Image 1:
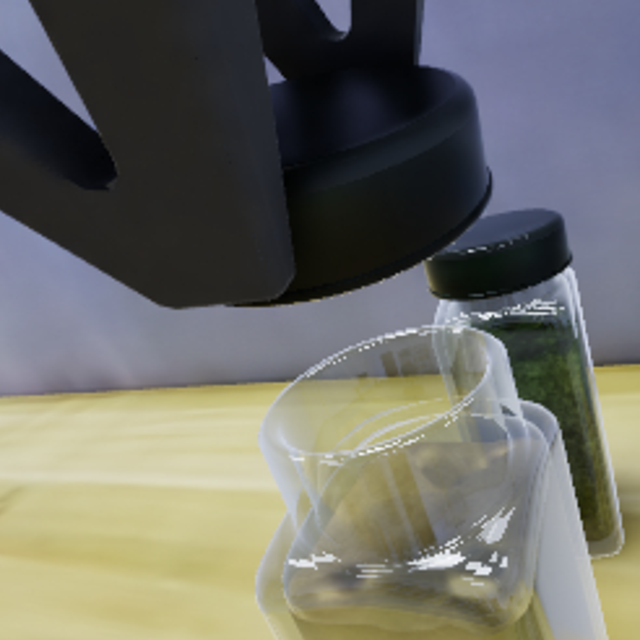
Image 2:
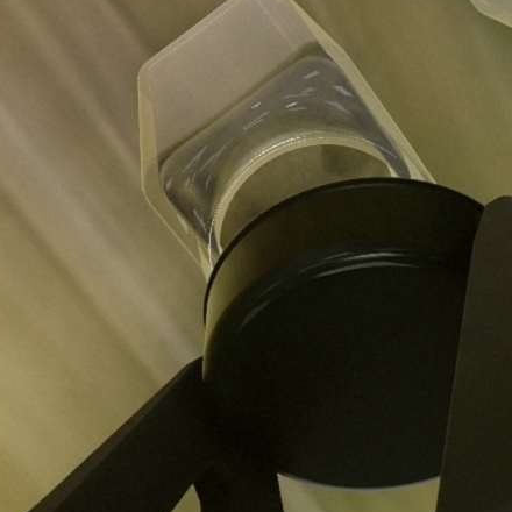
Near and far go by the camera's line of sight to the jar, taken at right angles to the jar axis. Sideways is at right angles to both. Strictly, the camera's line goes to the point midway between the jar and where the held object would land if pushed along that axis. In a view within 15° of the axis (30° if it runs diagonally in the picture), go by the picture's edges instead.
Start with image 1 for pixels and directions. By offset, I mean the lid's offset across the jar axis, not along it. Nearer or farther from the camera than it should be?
farther
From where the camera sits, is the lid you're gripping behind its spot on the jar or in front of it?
Behind
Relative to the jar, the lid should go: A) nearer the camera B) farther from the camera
A
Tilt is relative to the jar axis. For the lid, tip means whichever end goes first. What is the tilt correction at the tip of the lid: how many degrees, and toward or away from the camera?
18° toward the camera
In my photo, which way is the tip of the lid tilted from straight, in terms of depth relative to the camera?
Away from the camera
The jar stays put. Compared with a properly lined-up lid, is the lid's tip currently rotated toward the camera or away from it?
The tip is rotated 18° away from the camera.
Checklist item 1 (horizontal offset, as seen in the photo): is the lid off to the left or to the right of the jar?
Right
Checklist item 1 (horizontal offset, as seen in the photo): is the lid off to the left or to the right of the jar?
Right
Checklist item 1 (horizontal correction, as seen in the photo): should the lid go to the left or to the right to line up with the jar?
Left
